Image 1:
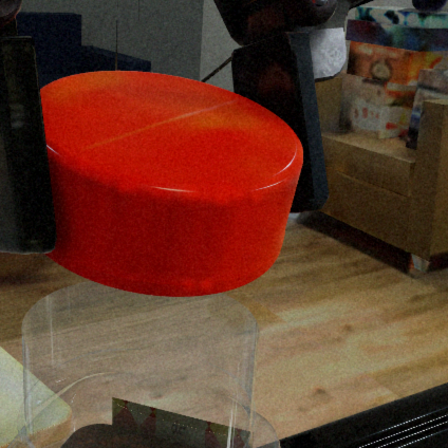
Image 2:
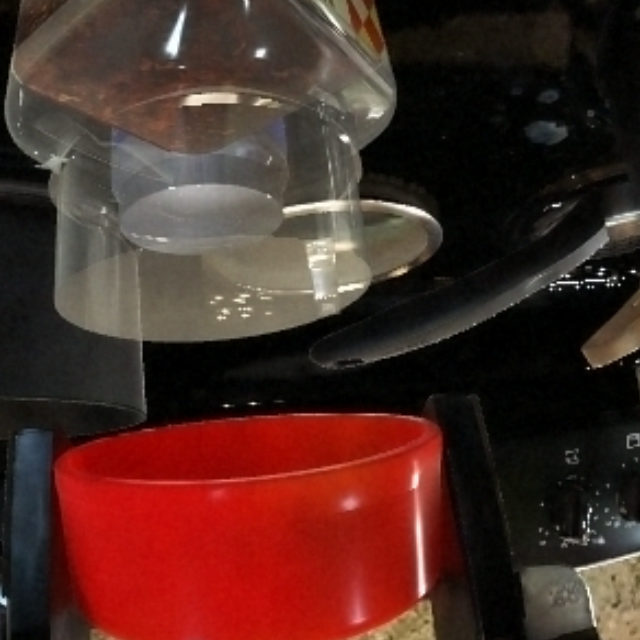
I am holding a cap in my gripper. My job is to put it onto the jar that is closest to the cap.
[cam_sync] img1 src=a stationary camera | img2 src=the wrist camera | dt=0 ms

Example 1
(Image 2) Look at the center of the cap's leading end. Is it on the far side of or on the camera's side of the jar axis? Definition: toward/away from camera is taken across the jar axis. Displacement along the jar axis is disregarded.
Camera's side
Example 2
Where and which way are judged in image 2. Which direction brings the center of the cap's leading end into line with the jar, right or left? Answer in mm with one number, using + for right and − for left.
-3.3
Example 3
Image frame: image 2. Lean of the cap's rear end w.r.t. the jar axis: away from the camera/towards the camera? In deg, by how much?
15° away
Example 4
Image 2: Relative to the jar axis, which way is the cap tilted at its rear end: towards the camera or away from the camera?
Away
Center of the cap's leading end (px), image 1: (152, 217)
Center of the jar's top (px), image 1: (142, 322)
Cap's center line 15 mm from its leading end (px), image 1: (163, 154)
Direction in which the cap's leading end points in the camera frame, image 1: [-0.16, 0.85, 0.50]
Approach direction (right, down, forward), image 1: [-0.04, 0.95, 0.30]
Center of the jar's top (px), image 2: (213, 301)
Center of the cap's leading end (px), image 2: (246, 436)
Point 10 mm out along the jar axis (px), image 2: (218, 363)
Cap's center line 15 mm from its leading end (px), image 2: (253, 533)
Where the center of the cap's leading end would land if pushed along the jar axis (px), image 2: (234, 293)
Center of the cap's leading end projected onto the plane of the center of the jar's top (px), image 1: (148, 312)
